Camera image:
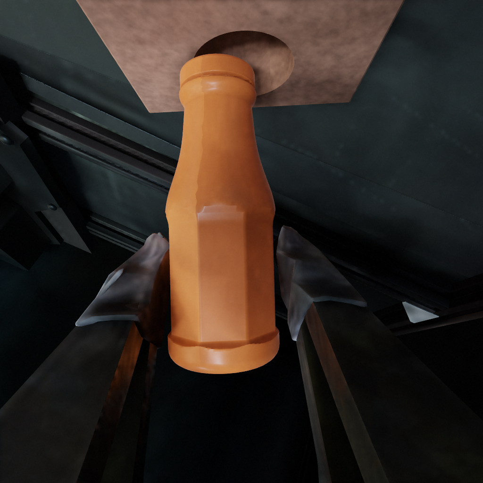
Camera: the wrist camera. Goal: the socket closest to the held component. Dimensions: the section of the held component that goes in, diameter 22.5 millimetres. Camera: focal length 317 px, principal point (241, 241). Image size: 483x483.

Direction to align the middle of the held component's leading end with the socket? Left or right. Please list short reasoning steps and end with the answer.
Leading end at (217, 74), socket at (243, 69)
Gap along the axis ≈ 3.4 mm
Pushed straight in, it lands at (217, 62)
Its miss has a component of 25.9 px left
Scale that way ≈ 3.62 px/mm
Offset = 25.9 / 3.62 = 7.2 mm
Final answer: Right
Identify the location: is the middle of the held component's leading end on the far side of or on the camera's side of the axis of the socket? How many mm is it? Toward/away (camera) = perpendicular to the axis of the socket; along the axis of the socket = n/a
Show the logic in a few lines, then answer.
Leading end at (217, 74), socket at (243, 69)
Gap along the axis ≈ 3.4 mm
Pushed straight in, it lands at (217, 62)
Its miss has a component of 7.1 px towards the camera
Scale that way ≈ 2.39 px/mm
Offset = 7.1 / 2.39 = 3.0 mm
Final answer: Camera's side, 3.0 mm
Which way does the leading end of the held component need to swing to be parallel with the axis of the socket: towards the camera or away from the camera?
Away
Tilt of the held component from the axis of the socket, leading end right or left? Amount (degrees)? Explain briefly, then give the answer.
Leading end at (217, 74)
50 mm back along its center line: (222, 259)
If it were straight, that would be at (222, 258)
The difference has a component of 0.5 px left
At about 3.84 px/mm, that's 0.5 / 3.84 = 0.1 mm
Its tail end leans asin(0.1 / 50) = 0° that way
Final answer: 0°
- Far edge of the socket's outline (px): (242, 97)
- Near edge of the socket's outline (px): (244, 30)
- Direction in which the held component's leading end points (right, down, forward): [-0.03, -1.00, 0.01]
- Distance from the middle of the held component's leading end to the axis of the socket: 7.7 mm
